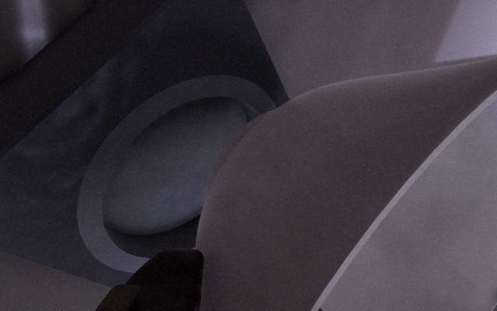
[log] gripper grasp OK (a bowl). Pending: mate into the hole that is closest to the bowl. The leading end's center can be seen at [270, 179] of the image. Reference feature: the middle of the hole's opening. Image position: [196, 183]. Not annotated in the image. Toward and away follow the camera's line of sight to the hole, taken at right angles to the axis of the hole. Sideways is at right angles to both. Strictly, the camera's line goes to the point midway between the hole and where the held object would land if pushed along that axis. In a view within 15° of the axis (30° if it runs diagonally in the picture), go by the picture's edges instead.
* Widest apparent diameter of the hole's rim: 194 px
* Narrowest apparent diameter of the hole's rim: 127 px
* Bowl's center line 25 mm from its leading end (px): [318, 215]
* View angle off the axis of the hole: 49°
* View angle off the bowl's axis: 50°
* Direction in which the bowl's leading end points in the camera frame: [-0.58, -0.42, 0.70]
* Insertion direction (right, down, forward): [-0.61, -0.50, 0.61]
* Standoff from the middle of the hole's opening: 34.2 mm
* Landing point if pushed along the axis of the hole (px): [218, 135]
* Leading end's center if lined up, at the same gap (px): [243, 232]
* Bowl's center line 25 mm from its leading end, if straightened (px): [320, 221]

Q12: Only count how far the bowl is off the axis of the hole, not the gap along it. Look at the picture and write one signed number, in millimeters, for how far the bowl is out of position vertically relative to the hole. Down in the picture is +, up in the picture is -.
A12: -21.4 mm

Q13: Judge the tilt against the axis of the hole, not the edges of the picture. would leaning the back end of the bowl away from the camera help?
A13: yes

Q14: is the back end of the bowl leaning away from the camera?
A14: no

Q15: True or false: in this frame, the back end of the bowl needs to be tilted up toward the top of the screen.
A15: False

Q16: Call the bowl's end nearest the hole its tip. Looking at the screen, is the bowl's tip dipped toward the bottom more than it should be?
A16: Yes
